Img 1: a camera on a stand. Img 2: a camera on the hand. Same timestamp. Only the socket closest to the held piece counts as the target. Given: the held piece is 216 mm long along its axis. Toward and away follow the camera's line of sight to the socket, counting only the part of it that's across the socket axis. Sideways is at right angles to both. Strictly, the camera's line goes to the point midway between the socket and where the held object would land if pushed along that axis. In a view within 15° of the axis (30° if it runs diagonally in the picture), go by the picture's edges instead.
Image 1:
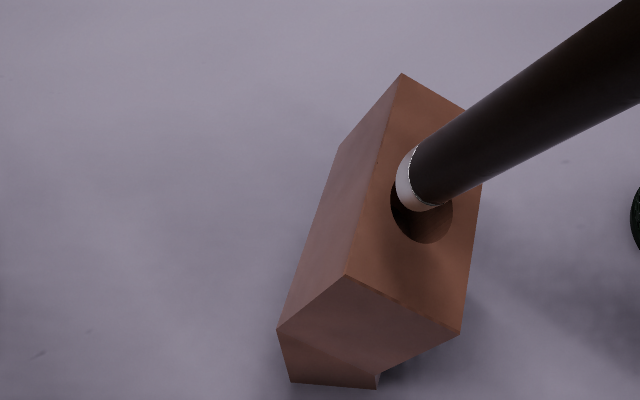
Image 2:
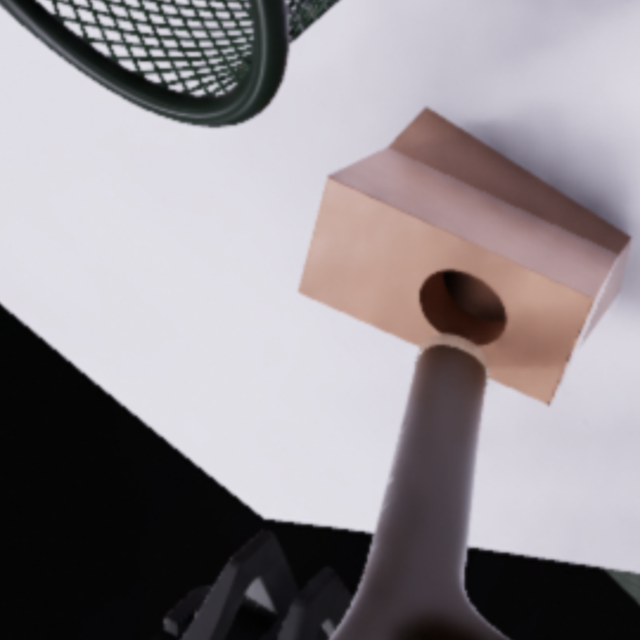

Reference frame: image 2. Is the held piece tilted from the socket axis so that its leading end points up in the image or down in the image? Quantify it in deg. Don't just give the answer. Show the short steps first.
Leading end at (454, 356)
50 mm back along its center line: (436, 452)
If it were straight, that would be at (389, 435)
The difference has a component of 16.8 px down in the image
At about 4.03 px/mm, that's 16.8 / 4.03 = 4.2 mm
Its tail end leans asin(4.2 / 50) = 5° that way, so its leading end points up in the image
=> 5° up
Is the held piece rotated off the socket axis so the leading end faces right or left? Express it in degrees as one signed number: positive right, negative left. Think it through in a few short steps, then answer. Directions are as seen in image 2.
Leading end at (454, 356)
50 mm back along its center line: (436, 452)
If it were straight, that would be at (389, 435)
The difference has a component of 43.2 px right
At about 4.31 px/mm, that's 43.2 / 4.31 = 10.0 mm
Its tail end leans asin(10.0 / 50) = 12° that way, so its leading end points left
=> -12
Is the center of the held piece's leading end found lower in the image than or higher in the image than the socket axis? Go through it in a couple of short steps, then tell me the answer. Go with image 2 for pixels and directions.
Leading end at (454, 356), socket at (462, 308)
Gap along the axis ≈ 11.8 mm
Pushed straight in, it lands at (467, 341)
Its miss has a component of 32.6 px down in the image
Scale that way ≈ 3.48 px/mm
Offset = 32.6 / 3.48 = 9.4 mm
=> lower
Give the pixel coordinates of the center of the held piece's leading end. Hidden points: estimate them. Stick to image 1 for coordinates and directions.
(417, 181)
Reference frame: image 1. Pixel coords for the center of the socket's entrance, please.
(422, 204)
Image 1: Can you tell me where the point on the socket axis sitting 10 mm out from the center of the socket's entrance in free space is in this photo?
(442, 187)
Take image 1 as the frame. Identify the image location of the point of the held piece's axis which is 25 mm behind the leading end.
(472, 147)
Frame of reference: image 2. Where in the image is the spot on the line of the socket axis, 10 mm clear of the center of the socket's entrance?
(452, 320)
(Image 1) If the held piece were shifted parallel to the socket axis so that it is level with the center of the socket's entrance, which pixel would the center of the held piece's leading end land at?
(393, 202)
